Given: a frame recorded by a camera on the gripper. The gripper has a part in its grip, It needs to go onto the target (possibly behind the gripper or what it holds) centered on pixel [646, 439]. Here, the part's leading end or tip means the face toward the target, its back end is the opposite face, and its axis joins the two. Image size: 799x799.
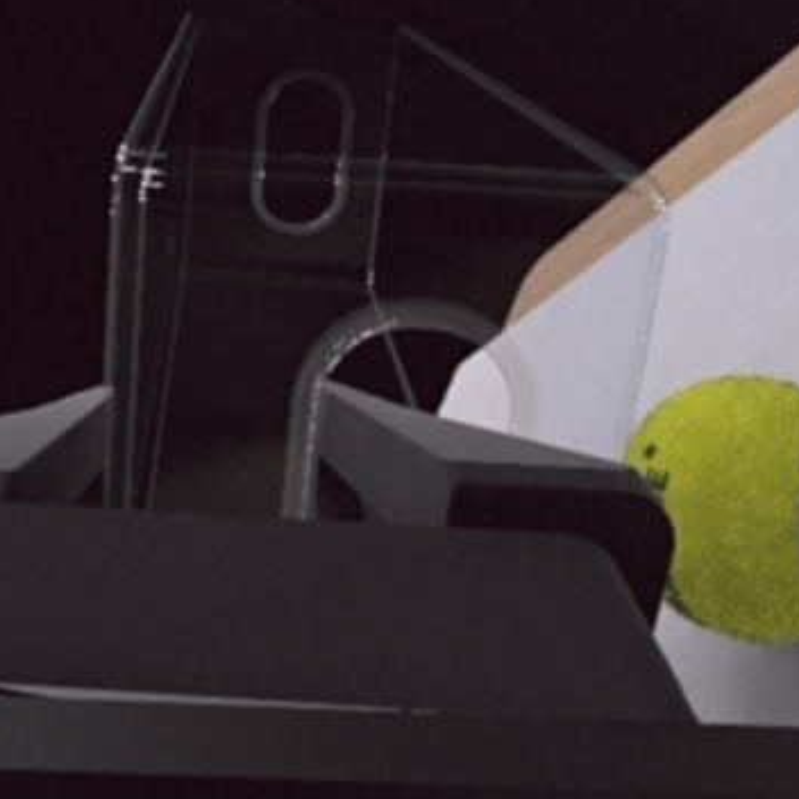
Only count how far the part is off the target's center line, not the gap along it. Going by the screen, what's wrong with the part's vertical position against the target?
It's high

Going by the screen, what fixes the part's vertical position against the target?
Bring it lower

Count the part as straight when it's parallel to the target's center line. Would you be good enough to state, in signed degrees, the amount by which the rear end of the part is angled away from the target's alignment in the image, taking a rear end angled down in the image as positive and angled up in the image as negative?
+28°

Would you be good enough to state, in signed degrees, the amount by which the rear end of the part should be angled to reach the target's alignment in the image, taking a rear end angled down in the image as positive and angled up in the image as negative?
-28°

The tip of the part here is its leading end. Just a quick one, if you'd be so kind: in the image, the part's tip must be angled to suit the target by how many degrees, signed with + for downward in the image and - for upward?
+28°
